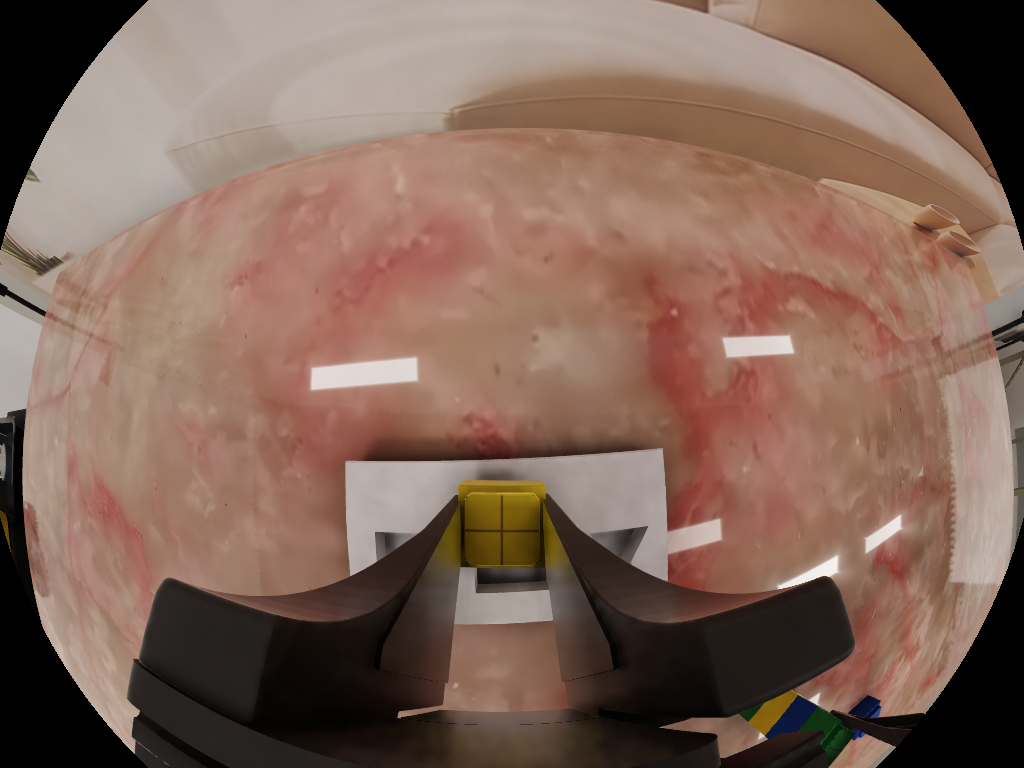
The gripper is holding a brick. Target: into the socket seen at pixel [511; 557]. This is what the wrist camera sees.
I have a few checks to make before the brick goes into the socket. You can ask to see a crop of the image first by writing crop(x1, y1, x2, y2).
crop(390, 370, 640, 620)
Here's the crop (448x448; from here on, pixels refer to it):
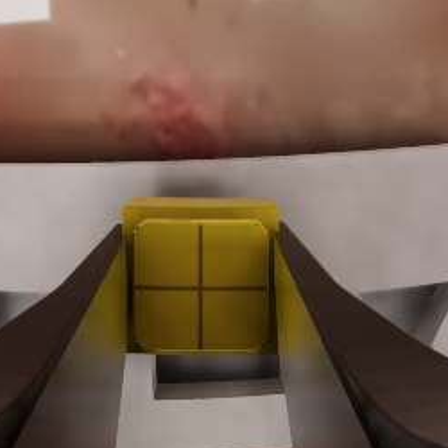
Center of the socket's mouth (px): [217, 336]
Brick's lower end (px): [201, 265]
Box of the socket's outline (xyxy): [146, 267, 287, 400]
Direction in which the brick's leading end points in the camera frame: [-0.02, 0.17, 0.99]
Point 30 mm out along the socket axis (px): [222, 369]
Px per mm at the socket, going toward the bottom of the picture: 3.8
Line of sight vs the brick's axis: 11°
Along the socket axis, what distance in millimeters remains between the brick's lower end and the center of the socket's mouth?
Can't tell exactly from nearly end-on: about 0 to 17 mm. A side view would help.
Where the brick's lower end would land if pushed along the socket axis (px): [201, 260]
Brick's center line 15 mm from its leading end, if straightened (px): [202, 274]
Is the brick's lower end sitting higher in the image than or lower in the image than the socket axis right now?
Higher
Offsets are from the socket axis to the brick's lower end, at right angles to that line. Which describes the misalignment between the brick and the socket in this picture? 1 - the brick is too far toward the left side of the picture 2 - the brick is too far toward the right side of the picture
1
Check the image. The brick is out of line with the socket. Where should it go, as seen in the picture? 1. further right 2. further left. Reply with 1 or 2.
1
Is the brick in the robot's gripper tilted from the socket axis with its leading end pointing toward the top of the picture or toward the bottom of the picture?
Up
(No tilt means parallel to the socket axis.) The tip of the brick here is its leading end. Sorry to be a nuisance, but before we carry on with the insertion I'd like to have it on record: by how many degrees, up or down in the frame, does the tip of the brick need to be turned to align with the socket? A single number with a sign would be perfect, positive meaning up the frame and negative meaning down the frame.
-4°
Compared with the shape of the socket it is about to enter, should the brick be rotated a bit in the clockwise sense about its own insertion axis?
No
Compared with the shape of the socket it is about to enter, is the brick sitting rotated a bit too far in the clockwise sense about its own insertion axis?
Yes
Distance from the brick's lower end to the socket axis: 20 mm
